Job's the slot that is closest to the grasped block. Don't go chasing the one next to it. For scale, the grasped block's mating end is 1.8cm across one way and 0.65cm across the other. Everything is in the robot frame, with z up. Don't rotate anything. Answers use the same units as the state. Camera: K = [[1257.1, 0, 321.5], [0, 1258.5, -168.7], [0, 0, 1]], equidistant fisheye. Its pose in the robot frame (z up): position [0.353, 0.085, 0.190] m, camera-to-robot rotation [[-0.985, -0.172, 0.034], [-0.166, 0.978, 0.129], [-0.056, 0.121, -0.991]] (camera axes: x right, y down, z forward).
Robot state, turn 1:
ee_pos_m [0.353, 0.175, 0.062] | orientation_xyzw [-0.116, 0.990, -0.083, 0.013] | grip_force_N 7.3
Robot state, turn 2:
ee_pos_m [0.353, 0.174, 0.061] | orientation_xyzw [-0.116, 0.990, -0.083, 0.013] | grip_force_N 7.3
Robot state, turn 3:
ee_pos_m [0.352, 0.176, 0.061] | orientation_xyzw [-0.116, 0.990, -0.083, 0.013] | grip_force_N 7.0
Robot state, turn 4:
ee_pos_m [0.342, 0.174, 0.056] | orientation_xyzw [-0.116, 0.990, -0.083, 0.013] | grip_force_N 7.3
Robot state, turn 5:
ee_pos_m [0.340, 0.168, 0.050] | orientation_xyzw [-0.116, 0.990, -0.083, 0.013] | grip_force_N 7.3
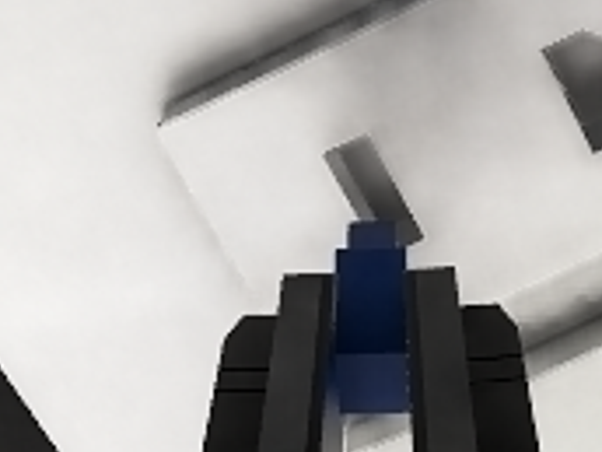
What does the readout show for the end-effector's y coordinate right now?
0.168

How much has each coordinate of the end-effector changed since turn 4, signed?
[-0.002, -0.006, -0.006]

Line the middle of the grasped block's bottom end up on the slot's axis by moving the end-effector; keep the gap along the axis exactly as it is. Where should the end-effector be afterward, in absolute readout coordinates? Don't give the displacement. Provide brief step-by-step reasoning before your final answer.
Now at [0.340, 0.168, 0.050]
Move by [0.001, -0.006, 0.000]
x: 0.340 + 0.001 = 0.341
y: 0.168 - 0.006 = 0.162
z: 0.050 + 0.000 = 0.050
Answer: [0.341, 0.162, 0.050]
